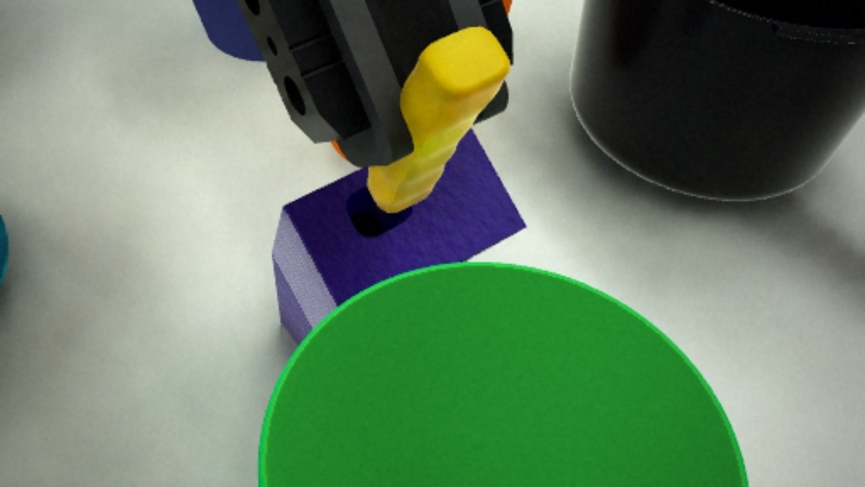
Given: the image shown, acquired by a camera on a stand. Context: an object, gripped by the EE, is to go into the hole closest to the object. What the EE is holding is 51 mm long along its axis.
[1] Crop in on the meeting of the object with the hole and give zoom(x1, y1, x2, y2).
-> zoom(290, 80, 540, 330)
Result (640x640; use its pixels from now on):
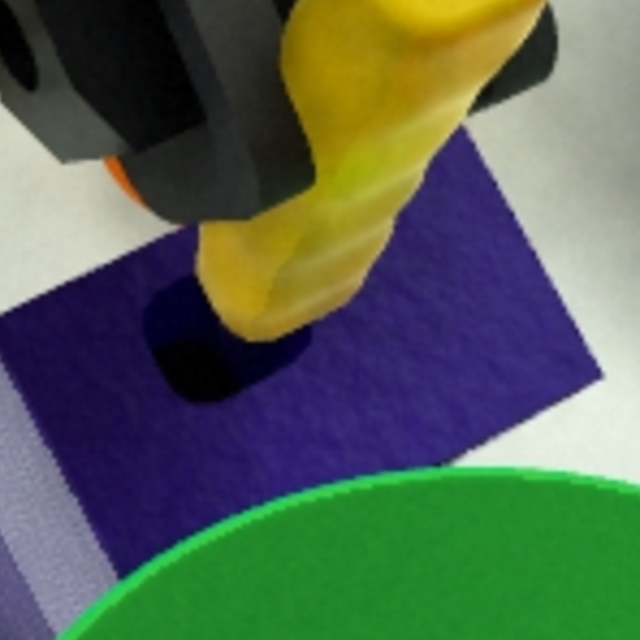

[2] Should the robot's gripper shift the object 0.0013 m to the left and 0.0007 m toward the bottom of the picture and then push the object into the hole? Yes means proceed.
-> No. Swing the object's tail end 5 deg toward the bottom of the picture, pivoting on its leading end. Then make that move, and push it straight in.
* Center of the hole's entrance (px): [227, 326]
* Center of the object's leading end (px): [275, 277]
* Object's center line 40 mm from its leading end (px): [402, 35]
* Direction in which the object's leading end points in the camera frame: [-0.23, 0.28, 0.93]
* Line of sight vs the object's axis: 23 deg
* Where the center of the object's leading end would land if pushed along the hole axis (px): [243, 319]
